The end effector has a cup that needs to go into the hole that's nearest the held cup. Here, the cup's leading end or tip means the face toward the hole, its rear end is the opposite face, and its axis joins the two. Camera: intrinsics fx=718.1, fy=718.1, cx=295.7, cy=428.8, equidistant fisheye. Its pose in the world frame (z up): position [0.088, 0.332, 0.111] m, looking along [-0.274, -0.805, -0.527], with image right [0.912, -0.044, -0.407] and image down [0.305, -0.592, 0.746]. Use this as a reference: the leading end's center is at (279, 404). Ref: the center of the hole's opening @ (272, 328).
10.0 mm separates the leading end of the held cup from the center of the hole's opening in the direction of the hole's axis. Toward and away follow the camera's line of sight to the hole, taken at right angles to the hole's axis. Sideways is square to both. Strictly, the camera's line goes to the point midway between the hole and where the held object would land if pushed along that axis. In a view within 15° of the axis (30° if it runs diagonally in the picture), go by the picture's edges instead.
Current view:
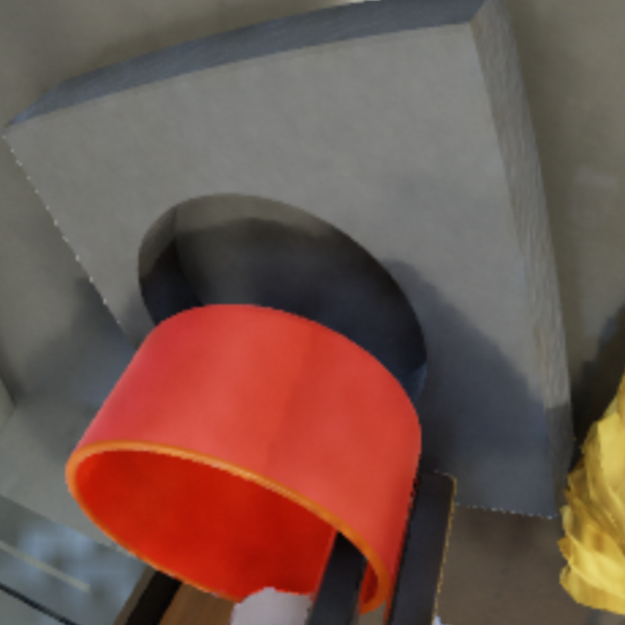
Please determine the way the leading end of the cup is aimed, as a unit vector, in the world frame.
[-0.10, 0.04, -0.99]
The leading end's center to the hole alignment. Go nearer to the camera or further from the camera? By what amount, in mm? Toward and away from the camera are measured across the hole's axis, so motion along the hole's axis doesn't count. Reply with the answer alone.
nearer, 7.1 mm
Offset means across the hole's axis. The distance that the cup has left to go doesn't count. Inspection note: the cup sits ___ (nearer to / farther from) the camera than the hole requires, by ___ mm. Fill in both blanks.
Farther from, 7.1 mm
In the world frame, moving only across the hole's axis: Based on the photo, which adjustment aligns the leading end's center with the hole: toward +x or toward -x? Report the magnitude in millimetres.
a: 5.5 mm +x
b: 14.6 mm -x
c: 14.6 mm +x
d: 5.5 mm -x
d
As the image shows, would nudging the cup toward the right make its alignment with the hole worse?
Yes
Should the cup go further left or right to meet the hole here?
left
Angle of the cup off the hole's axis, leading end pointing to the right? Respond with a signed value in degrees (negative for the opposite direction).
-6
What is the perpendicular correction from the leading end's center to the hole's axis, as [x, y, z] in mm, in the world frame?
[-5.5, 10.1, 0.0]
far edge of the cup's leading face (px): (241, 461)
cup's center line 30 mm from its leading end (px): (225, 532)
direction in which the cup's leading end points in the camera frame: [0.31, -0.79, 0.52]
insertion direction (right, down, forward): [0.41, -0.75, 0.53]
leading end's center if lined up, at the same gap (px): (250, 363)
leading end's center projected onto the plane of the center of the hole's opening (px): (299, 369)
